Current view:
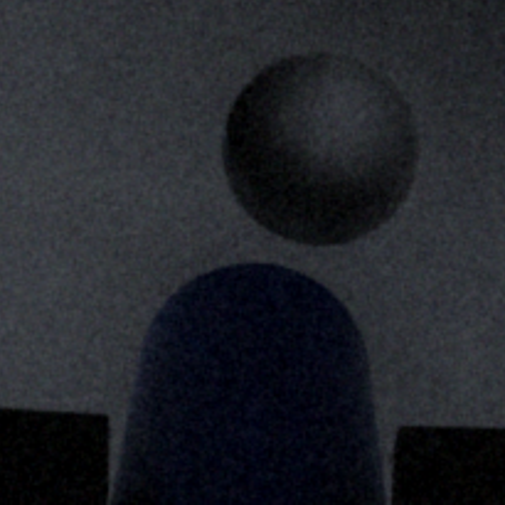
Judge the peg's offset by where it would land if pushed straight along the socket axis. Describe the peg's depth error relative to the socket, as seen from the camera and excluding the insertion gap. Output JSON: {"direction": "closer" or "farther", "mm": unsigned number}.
{"direction": "farther", "mm": 5.9}
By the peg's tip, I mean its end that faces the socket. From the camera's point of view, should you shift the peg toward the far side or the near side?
The near side
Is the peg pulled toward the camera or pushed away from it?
pushed
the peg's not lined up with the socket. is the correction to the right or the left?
to the right
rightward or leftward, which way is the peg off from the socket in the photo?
leftward
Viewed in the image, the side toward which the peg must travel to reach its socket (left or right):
Right
